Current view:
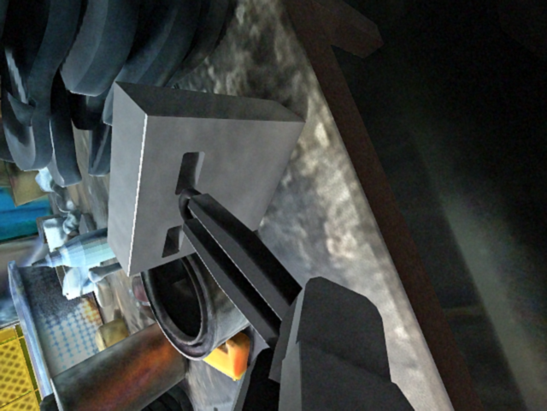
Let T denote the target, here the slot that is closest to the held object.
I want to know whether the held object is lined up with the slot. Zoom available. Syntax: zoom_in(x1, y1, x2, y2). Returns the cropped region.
zoom_in(30, 110, 320, 400)
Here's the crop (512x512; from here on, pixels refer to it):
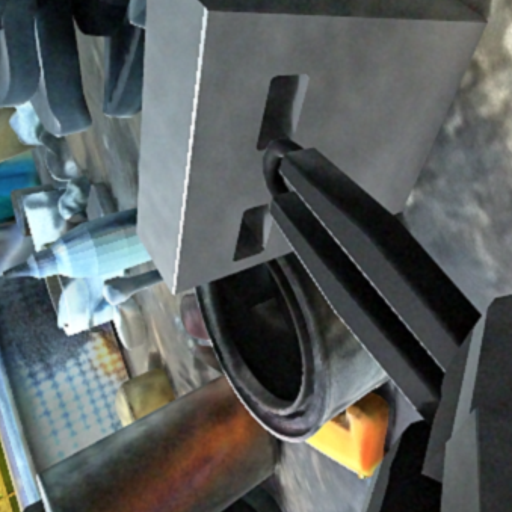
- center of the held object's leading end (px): [267, 151]
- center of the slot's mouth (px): [282, 113]
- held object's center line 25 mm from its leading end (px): [335, 230]
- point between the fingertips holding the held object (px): [481, 397]
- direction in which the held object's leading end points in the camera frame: [-0.66, -0.61, 0.44]
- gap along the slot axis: 12.9 mm
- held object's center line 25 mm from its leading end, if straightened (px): [334, 230]
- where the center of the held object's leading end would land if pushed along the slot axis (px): [237, 117]

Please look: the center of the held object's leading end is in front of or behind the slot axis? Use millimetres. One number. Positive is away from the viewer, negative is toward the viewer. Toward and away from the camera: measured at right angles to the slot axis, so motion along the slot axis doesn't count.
-7.9

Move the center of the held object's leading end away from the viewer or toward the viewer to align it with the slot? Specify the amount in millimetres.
away, 7.9 mm
